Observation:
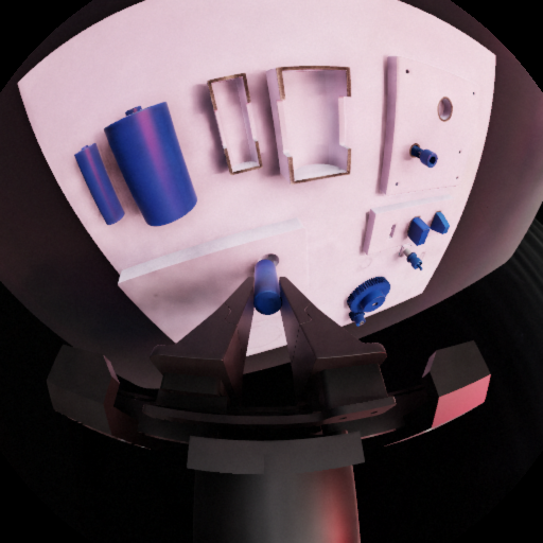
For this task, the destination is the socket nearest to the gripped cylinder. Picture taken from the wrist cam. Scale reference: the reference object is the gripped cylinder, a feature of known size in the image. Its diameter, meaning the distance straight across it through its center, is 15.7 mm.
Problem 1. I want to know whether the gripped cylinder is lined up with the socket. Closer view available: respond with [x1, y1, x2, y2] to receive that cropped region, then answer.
[210, 220, 320, 330]
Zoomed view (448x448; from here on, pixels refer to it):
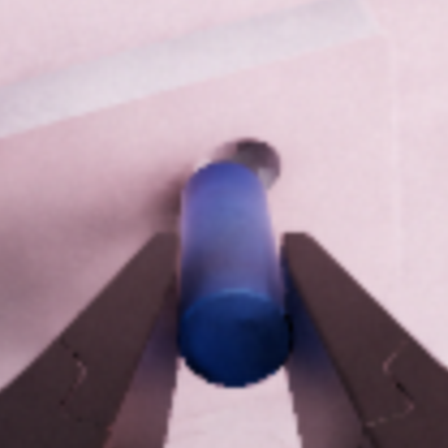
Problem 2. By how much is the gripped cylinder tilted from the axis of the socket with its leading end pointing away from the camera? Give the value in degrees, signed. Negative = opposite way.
25
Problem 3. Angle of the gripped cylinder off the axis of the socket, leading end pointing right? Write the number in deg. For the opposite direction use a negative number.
5
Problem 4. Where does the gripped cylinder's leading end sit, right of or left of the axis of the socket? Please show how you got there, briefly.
Leading end at [223, 200], socket at [237, 173]
Gap along the axis ≈ 5.8 mm
Pushed straight in, it lands at [216, 178]
Its miss has a component of 21.8 px left
Scale that way ≈ 5.36 px/mm
Offset = 21.8 / 5.36 = 4.1 mm
Final answer: left
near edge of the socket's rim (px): [227, 142]
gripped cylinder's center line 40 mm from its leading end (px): [232, 308]
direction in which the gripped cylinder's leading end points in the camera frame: [-0.06, -0.39, 0.92]
